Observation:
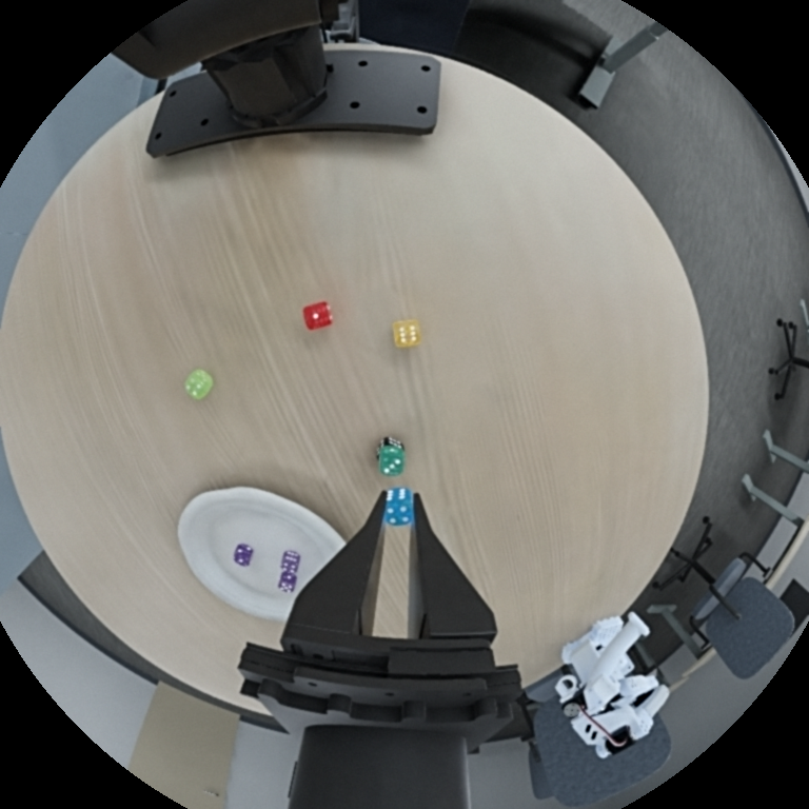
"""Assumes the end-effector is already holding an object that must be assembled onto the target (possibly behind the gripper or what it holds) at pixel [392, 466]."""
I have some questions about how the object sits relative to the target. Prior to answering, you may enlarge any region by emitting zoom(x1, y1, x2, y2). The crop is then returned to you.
zoom(340, 430, 450, 540)
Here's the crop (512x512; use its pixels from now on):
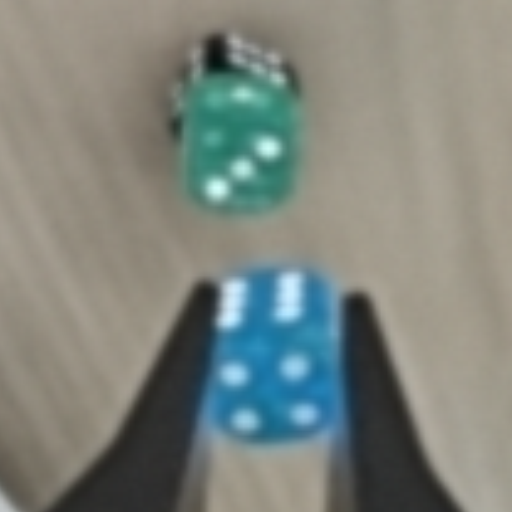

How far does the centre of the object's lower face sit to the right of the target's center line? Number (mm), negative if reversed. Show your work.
Leading end at (275, 317), target at (242, 168)
Gap along the axis ≈ 30.0 mm
Pushed straight on, it lands at (257, 185)
Its miss has a component of 13.1 px to the right
Scale that way ≈ 8.07 px/mm
Offset = 13.1 / 8.07 = 1.6 mm
So: +1.6

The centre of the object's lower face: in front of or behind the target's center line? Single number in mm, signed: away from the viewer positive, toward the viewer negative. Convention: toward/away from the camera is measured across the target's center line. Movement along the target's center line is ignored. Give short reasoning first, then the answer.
Leading end at (275, 317), target at (242, 168)
Gap along the axis ≈ 30.0 mm
Pushed straight on, it lands at (257, 185)
Its miss has a component of 18.4 px away from the viewer
Scale that way ≈ 6.98 px/mm
Offset = 18.4 / 6.98 = 2.6 mm
So: +2.6

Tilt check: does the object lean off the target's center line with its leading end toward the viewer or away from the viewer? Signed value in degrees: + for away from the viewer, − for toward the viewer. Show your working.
If it were straight, the object would be seen about 34° from end-on
It's seen about 34° from end-on
Its tail end leans 34 - 34 = 0°
So: 0
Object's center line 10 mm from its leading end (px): (271, 371)
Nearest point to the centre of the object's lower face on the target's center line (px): (257, 299)
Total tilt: 7 deg
